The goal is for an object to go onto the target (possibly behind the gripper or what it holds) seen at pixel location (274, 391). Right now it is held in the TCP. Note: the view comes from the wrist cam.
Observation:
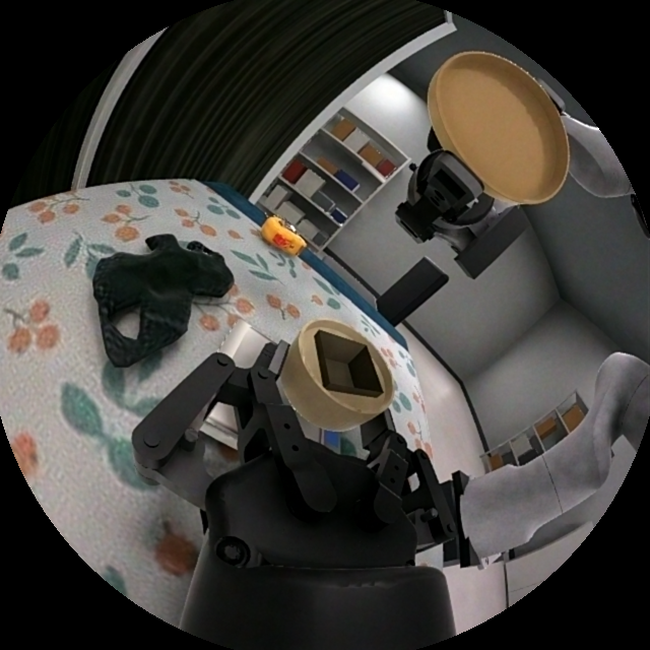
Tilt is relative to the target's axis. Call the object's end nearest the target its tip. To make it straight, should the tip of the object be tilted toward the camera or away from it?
The tip should be tilted 6° toward the camera.
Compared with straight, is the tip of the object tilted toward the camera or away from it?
The tip is tilted 6° away from the camera.
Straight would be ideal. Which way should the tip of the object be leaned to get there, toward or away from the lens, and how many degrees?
Toward the lens, 6°
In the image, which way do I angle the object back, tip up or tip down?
Tip up
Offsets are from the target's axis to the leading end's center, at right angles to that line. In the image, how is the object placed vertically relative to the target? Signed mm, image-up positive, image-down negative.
-19 mm
